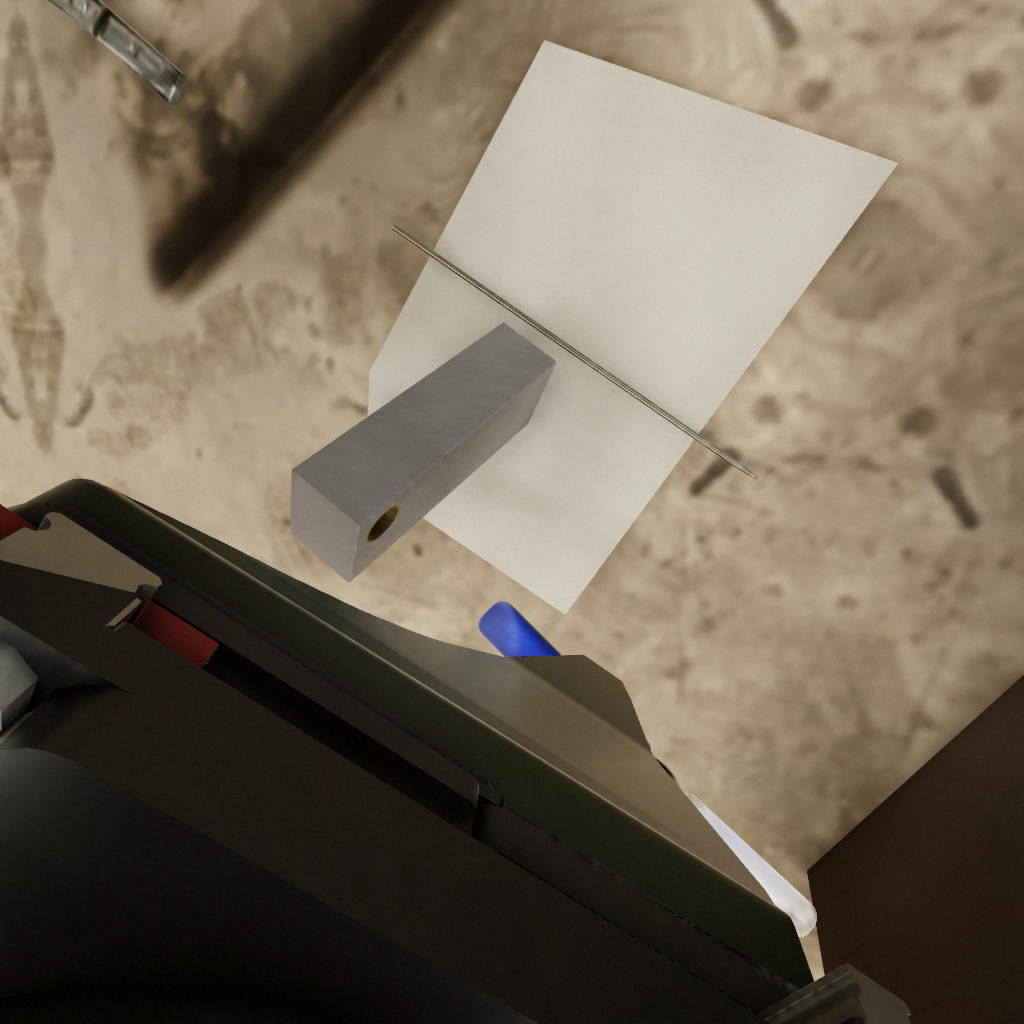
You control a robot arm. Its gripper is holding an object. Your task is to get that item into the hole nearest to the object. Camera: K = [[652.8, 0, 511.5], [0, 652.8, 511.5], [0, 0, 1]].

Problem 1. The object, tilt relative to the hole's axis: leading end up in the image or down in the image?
Up
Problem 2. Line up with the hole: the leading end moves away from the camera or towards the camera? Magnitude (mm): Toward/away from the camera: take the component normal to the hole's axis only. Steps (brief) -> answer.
Leading end at (487, 610), hole at (383, 524)
Gap along the axis ≈ 34.5 mm
Pushed straight in, it lands at (380, 522)
Its miss has a component of 3.1 px towards the camera
Scale that way ≈ 1.14 px/mm
Offset = 3.1 / 1.14 = 2.7 mm
So: Away, 2.7 mm
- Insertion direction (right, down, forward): [-0.77, -0.62, 0.15]
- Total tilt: 4°
